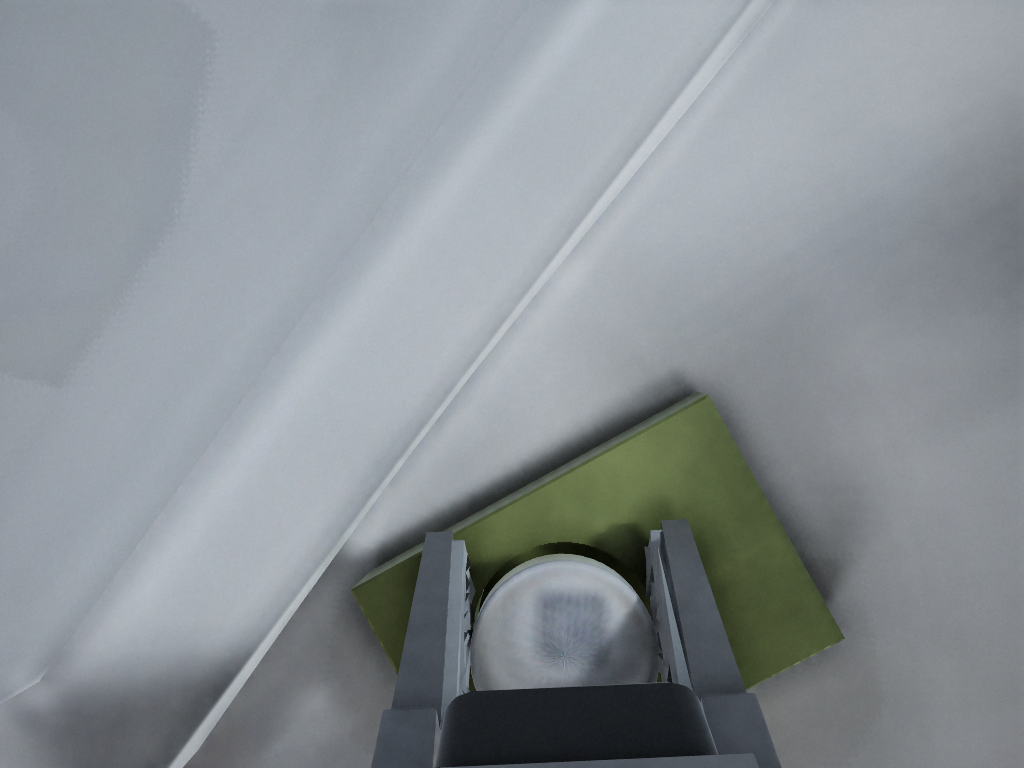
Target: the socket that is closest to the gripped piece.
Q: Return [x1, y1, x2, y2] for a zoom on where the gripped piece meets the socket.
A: [410, 418, 760, 768]
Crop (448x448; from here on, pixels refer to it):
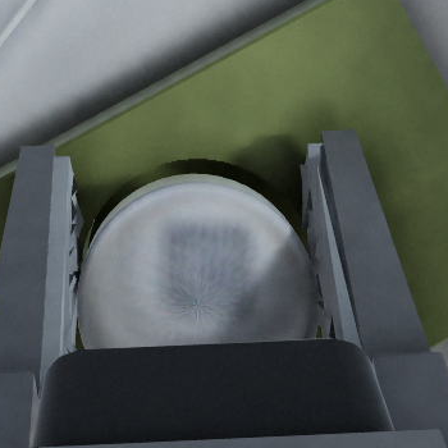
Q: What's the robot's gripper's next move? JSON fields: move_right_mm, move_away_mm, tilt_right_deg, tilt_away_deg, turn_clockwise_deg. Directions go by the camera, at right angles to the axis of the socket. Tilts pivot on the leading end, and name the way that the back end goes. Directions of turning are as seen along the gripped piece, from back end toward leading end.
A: {"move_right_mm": 0.2, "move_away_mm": 0.3, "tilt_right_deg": -2, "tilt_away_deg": 7, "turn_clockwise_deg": 0}
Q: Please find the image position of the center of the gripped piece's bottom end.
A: [195, 288]
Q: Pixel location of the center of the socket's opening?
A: [198, 276]
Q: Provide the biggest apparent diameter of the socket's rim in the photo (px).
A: 239 px
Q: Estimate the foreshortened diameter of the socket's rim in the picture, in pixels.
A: 232 px
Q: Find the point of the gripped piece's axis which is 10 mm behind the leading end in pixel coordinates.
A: [197, 300]
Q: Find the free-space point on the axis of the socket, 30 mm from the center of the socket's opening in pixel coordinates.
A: [191, 345]
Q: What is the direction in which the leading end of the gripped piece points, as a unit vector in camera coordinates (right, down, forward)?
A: [0.03, 0.11, 0.99]
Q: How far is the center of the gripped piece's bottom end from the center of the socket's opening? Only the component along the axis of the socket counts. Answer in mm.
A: 7.1 mm
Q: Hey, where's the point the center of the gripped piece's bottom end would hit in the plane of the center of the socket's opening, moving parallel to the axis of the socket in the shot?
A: [197, 274]
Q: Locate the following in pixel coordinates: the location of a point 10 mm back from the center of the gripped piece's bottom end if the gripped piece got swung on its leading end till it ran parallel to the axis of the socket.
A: [193, 310]
